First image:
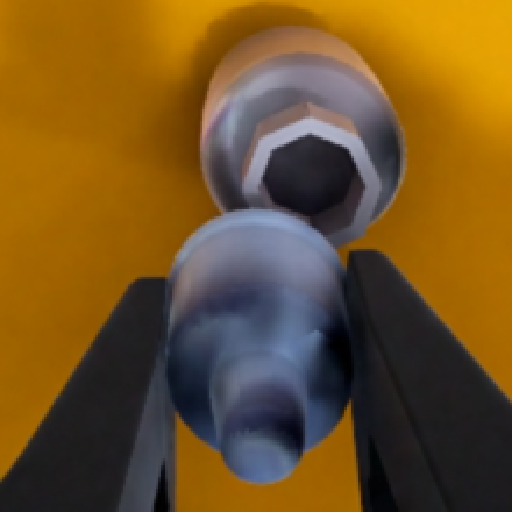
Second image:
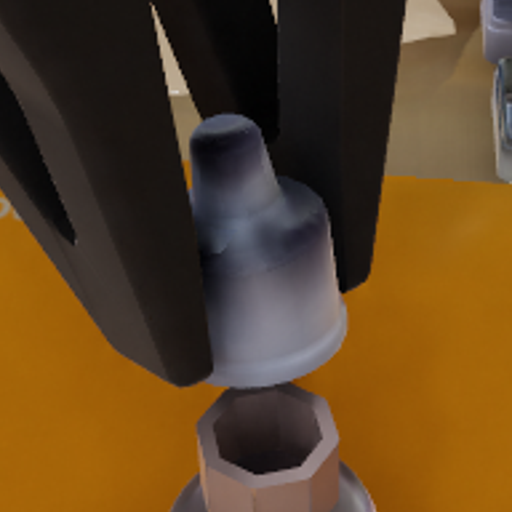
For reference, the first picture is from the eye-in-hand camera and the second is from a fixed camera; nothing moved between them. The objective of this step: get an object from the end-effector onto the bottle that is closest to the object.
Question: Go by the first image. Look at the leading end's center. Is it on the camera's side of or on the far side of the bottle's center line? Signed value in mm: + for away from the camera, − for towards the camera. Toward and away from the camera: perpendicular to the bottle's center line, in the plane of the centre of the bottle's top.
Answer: 8.8

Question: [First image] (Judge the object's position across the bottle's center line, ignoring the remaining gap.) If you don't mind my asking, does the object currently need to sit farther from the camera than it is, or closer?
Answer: closer

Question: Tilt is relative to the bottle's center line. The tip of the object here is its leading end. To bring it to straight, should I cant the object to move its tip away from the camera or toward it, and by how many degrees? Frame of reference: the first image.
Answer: Tip away from the camera, 11.3°

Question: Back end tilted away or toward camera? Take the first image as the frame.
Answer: away

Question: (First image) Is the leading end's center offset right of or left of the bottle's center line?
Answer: left

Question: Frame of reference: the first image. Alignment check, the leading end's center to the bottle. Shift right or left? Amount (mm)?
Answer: right, 5.8 mm
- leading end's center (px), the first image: (259, 294)
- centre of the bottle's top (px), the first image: (311, 186)
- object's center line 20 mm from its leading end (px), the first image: (262, 437)
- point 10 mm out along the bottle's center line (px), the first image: (318, 216)
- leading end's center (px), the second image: (257, 334)
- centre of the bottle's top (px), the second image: (267, 432)
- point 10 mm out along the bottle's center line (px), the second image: (264, 354)
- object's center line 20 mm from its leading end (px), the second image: (225, 146)
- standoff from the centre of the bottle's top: 1.7 mm
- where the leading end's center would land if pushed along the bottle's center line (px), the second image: (258, 346)
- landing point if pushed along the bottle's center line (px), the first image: (259, 287)

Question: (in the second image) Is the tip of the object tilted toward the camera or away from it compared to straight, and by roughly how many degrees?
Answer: Toward the camera, 9.7°

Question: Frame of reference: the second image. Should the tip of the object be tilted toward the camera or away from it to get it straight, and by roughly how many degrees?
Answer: Away from the camera, 9.7°

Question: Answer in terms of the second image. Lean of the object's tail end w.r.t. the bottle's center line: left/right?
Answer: left
